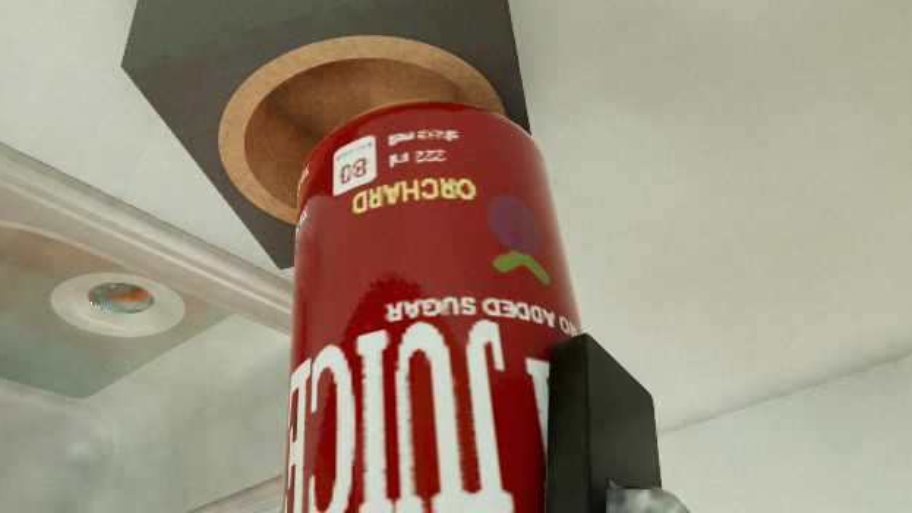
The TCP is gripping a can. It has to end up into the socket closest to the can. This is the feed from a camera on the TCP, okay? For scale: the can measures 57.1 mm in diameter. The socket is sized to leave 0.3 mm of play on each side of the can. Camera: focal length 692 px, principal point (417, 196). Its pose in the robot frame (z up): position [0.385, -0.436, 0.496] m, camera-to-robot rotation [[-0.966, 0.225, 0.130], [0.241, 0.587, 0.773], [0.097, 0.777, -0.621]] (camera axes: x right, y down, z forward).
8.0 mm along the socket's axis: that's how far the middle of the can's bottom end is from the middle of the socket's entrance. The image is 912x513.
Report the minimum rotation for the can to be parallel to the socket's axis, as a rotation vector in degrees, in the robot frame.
[2, -3, 0]

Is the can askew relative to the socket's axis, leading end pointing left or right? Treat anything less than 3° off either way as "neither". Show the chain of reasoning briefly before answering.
Leading end at (421, 168)
50 mm back along its center line: (438, 371)
If it were straight, that would be at (448, 365)
The difference has a component of 9.8 px left
At about 5.2 px/mm, that's 9.8 / 5.2 = 1.9 mm
Its back end leans asin(1.9 / 50) = 2° that way, so its leading end points right
=> neither

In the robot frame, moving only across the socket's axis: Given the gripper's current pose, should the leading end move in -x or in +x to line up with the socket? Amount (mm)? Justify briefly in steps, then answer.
Move right ≈ -12.8 mm, along [-0.98, 0.20, 0.00]
Move away from the camera ≈ 0.7 mm, along [0.20, 0.98, 0.00]
x: -12.8 × -0.98 + 0.7 × 0.2 = 12.7 mm
=> +x, 12.7 mm

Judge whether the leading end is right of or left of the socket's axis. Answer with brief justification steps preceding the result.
Leading end at (421, 168), socket at (366, 150)
Gap along the axis ≈ 8.0 mm
Pushed straight in, it lands at (418, 143)
Its miss has a component of 52.8 px right
Scale that way ≈ 4.11 px/mm
Offset = 52.8 / 4.11 = 12.8 mm
=> right

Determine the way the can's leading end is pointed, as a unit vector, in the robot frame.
[-0.05, -0.04, -1.00]

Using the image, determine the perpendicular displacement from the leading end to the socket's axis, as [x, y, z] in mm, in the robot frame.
[12.7, -1.9, 0.0]

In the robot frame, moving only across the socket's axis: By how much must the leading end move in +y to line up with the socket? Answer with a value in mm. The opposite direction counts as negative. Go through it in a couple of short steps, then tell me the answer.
Move right ≈ -12.8 mm, along [-0.98, 0.20, 0.00]
Move away from the camera ≈ 0.7 mm, along [0.20, 0.98, 0.00]
y: -12.8 × 0.2 + 0.7 × 0.98 = -1.9 mm
=> -1.9

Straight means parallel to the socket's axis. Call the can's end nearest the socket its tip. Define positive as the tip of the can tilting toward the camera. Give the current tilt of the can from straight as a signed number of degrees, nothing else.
3
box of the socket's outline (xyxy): [244, 58, 483, 221]
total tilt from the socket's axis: 3°
